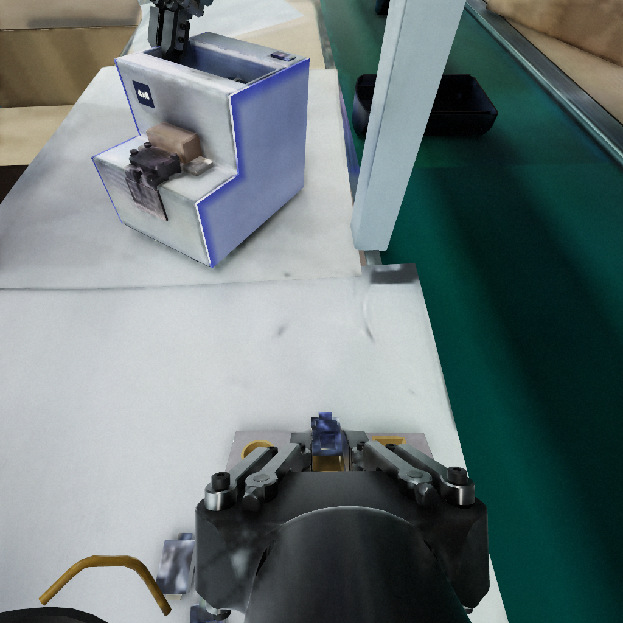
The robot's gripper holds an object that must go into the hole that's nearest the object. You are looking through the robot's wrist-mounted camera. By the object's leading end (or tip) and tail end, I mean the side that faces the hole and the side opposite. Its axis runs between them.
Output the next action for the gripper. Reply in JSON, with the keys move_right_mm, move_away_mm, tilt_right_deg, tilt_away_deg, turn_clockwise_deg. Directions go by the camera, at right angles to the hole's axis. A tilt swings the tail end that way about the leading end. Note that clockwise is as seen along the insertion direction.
{"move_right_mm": -0.1, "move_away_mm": 2.4, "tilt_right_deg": 0, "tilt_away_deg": -5, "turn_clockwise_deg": 2}

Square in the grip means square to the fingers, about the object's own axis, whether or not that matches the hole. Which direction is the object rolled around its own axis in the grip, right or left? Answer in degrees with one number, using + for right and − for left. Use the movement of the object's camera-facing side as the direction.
0.7

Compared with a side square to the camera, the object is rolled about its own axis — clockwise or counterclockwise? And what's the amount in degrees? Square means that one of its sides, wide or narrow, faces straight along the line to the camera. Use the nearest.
Counterclockwise, 4.6 degrees

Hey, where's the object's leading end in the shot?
[326, 441]

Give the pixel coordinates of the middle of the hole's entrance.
[325, 453]

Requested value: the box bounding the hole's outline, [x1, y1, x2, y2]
[310, 438, 341, 470]

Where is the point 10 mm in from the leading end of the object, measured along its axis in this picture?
[326, 428]

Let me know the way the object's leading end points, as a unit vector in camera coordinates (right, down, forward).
[-0.01, 0.93, 0.36]

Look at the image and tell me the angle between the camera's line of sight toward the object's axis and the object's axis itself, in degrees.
47.9 degrees

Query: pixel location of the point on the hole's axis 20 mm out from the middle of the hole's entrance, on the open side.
[326, 432]

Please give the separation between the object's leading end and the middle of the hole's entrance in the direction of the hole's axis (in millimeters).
14.4 mm

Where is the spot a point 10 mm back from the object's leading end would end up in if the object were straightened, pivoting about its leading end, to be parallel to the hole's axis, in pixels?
[326, 429]

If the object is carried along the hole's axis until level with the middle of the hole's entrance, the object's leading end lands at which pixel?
[325, 456]

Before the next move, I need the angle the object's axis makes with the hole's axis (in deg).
4.8 degrees
